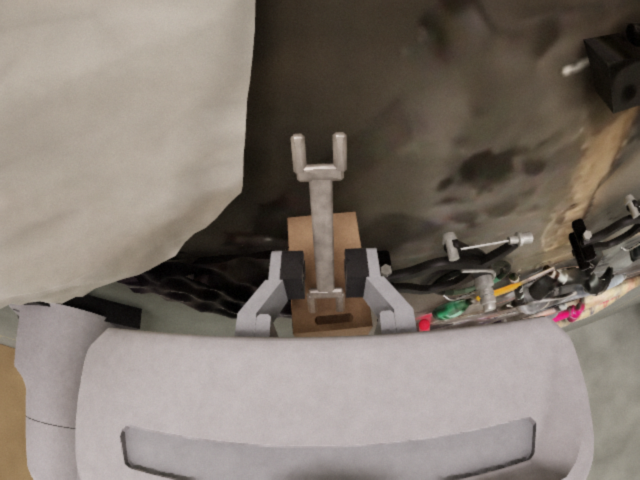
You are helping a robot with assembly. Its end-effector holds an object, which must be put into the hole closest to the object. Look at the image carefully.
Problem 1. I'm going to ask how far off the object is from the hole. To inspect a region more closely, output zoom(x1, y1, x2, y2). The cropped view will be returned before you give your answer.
zoom(220, 190, 400, 370)
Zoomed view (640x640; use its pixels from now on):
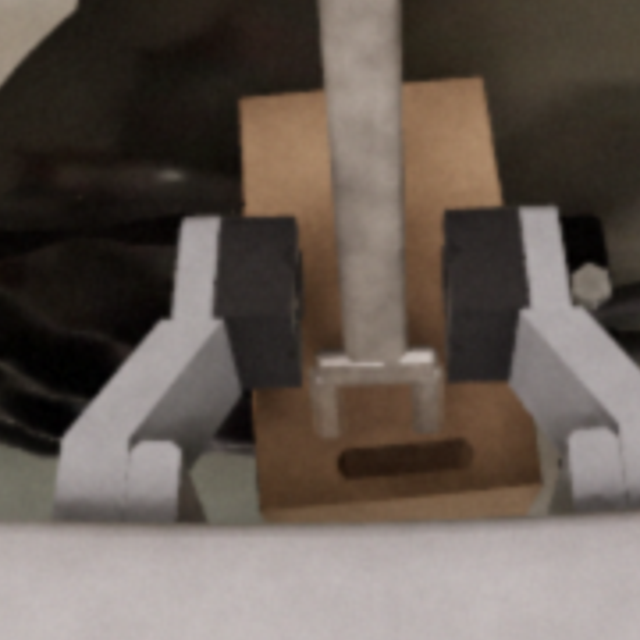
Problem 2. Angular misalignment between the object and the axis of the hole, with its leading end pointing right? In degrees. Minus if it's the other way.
0.5
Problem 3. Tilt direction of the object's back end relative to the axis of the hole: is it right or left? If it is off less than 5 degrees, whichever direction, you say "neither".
neither
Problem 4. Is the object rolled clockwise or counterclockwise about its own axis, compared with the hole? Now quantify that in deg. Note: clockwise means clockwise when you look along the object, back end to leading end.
3.5 degrees clockwise
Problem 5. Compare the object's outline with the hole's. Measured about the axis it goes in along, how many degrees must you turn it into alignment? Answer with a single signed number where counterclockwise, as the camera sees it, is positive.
+3.5 degrees
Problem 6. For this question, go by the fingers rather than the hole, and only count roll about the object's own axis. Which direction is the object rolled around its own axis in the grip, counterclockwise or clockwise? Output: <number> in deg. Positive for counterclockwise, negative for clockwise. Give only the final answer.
0.2
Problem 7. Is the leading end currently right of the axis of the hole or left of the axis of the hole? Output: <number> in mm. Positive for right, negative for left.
-4.1
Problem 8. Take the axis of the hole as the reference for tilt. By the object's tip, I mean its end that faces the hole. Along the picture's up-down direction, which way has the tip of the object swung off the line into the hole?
Downward
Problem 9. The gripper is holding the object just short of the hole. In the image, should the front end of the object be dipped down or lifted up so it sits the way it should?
up
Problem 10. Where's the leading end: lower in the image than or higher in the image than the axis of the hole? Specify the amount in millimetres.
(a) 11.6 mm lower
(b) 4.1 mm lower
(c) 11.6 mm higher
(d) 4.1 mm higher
d
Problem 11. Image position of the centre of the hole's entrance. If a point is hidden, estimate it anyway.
[405, 458]
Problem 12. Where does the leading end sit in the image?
[379, 432]
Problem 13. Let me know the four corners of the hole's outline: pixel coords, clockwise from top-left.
[336, 449], [472, 436], [475, 467], [338, 480]
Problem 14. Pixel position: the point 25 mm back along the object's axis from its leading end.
[374, 324]
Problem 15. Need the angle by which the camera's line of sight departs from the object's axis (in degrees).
37.3
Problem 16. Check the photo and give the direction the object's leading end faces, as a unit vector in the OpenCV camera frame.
[0.04, 0.77, 0.64]
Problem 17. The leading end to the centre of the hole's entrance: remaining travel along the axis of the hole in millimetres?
Unclear when looking along the axis: probably 0 to 17 mm. A side view would settle it.
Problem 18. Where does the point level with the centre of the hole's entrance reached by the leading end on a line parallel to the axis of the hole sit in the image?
[379, 434]
